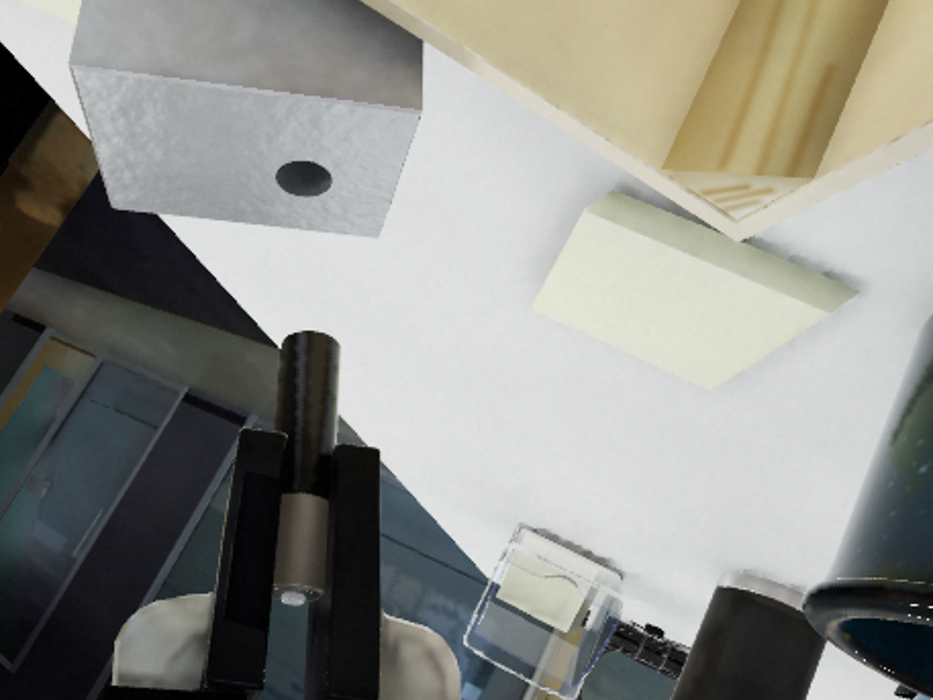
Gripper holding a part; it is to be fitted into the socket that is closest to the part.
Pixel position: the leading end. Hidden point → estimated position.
[311, 346]
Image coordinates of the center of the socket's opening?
[304, 179]
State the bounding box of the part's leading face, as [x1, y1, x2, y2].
[281, 329, 341, 362]
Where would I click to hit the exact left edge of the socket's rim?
[275, 177]
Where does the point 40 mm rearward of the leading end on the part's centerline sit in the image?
[295, 571]
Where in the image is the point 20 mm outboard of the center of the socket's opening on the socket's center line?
[297, 268]
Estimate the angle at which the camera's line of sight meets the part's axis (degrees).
58°
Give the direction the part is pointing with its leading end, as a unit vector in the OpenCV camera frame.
[0.05, -0.89, 0.45]
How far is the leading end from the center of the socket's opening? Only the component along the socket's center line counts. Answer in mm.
37.5 mm
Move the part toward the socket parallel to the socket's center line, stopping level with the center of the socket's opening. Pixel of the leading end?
[323, 169]
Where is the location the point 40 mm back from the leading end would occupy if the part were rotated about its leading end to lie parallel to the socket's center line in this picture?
[295, 577]
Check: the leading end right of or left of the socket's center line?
right
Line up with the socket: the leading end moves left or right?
left
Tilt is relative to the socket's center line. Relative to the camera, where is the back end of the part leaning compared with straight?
Toward the camera
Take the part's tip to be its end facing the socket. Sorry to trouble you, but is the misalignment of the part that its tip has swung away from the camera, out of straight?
Yes
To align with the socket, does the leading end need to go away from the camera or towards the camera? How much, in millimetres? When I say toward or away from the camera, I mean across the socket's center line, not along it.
away, 3.7 mm
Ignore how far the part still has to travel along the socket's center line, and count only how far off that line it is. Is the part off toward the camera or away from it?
toward
